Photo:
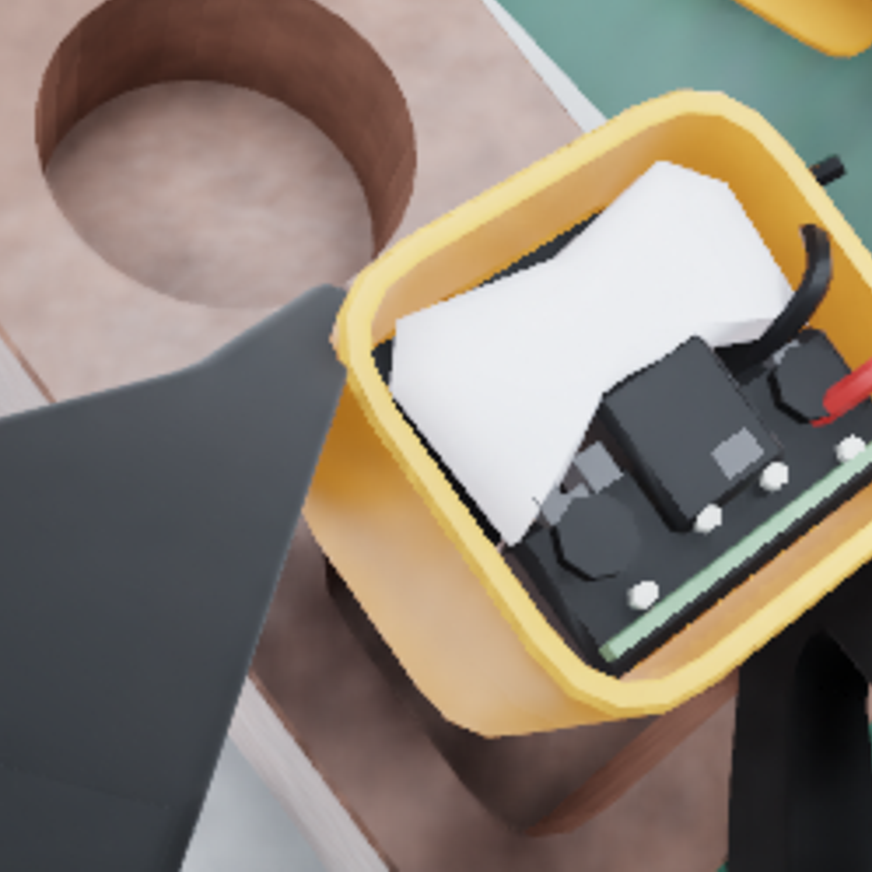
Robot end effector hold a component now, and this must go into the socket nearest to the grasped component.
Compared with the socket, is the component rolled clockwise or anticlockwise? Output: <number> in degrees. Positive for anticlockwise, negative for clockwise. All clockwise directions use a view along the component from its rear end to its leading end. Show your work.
Across its leading end, its midline runs from (421, 353) to (629, 651)
Matched to the socket, that would run from (416, 356) to (633, 648)
So it's rolled about 2° clockwise
So: -2

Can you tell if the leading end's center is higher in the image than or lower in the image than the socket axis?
Higher

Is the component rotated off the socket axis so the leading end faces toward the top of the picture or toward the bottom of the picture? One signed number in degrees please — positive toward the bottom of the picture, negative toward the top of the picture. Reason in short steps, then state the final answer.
Leading end at (524, 501)
30 mm back along its center line: (651, 396)
If it were straight, that would be at (661, 380)
The difference has a component of 16.8 px toward the bottom of the picture
At about 15.09 px/mm, that's 16.8 / 15.09 = 1.1 mm
Its rear end leans asin(1.1 / 30) = 2° that way, so its leading end points toward the top of the picture
So: -2

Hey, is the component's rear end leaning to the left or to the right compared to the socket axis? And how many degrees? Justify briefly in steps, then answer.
Leading end at (524, 501)
30 mm back along its center line: (651, 396)
If it were straight, that would be at (661, 380)
The difference has a component of 10.2 px to the left
At about 15.03 px/mm, that's 10.2 / 15.03 = 0.7 mm
Its rear end leans asin(0.7 / 30) = 1° that way, so its leading end points to the right
So: 1° left
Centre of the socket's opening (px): (569, 582)
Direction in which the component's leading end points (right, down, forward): [-0.31, 0.30, 0.91]
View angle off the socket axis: 22°
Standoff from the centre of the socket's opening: 18.4 mm
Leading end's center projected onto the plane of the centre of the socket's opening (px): (466, 552)
